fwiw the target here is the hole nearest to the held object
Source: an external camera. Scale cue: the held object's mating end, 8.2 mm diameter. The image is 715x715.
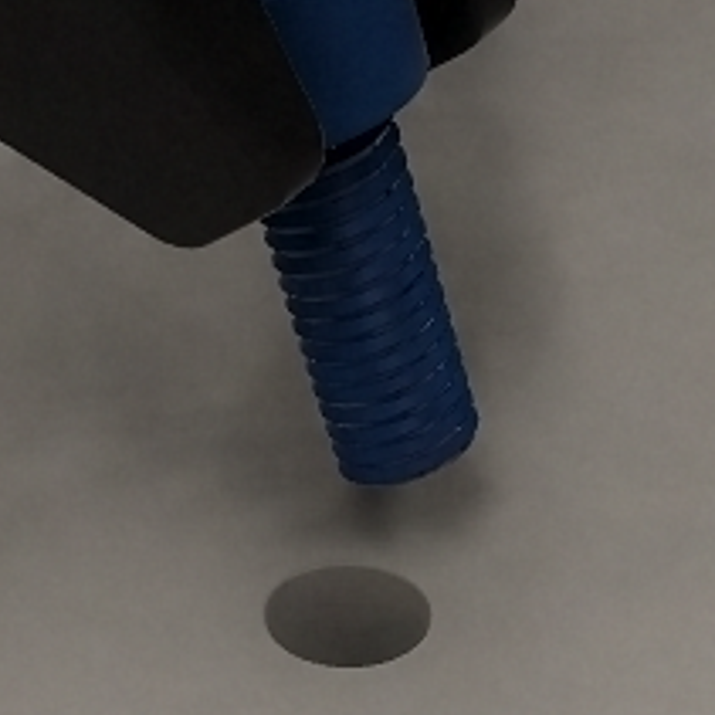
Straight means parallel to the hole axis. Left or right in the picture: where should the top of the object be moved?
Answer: Right
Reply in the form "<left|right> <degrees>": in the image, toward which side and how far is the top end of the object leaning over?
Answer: left 17
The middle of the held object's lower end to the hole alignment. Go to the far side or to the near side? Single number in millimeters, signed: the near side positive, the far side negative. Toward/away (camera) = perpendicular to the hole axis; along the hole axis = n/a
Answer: +8
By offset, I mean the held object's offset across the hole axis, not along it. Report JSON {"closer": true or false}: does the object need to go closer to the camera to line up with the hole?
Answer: {"closer": true}
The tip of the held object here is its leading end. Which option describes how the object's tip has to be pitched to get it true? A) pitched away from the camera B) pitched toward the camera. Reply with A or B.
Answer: A
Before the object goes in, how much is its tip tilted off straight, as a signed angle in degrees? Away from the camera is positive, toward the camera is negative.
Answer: -6°
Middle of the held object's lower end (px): x=410, y=449
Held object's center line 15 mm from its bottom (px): x=338, y=204
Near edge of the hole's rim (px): x=344, y=665
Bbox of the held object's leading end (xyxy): [339, 409, 481, 490]
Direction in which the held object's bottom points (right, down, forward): [0.33, 0.74, 0.58]
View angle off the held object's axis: 62°
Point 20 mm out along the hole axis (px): x=359, y=295
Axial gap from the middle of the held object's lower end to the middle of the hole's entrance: 5 mm
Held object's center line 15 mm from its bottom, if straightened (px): x=424, y=206
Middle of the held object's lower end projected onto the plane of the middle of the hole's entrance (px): x=405, y=529
